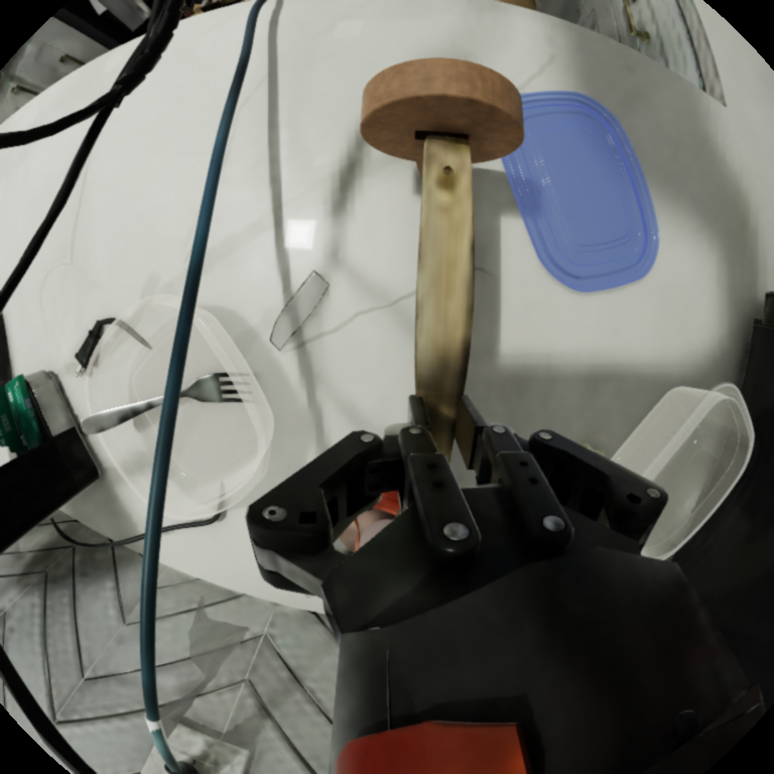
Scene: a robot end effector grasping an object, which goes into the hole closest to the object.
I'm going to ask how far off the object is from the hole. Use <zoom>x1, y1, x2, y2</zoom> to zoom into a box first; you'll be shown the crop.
<zoom>340, 100, 530, 290</zoom>
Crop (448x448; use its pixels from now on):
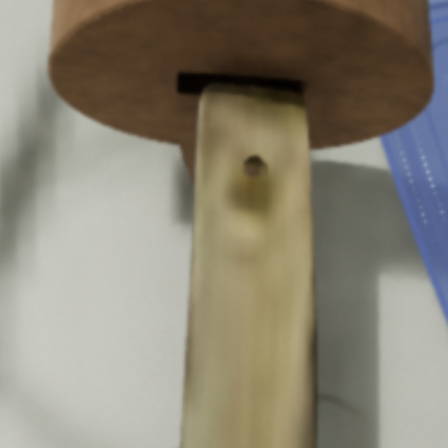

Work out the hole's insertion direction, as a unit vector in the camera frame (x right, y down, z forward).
[0.04, -0.96, -0.26]

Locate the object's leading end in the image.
[253, 91]

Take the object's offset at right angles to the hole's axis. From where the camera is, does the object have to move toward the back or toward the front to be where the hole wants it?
back

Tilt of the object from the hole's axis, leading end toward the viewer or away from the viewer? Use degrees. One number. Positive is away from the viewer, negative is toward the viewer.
1

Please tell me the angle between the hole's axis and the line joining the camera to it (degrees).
63

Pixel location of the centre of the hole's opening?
[241, 86]

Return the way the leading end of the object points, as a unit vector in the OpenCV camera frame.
[0.06, -0.97, -0.25]

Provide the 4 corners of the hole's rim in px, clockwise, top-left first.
[176, 71], [308, 81], [301, 102], [176, 93]

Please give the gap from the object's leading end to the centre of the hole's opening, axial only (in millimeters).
2

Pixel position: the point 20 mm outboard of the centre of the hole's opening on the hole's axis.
[240, 168]

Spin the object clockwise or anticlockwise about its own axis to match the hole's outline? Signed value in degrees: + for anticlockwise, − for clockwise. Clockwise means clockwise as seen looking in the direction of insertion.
5

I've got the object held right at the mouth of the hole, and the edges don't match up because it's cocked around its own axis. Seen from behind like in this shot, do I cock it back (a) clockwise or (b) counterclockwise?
b

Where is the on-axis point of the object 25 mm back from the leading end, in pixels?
[249, 196]
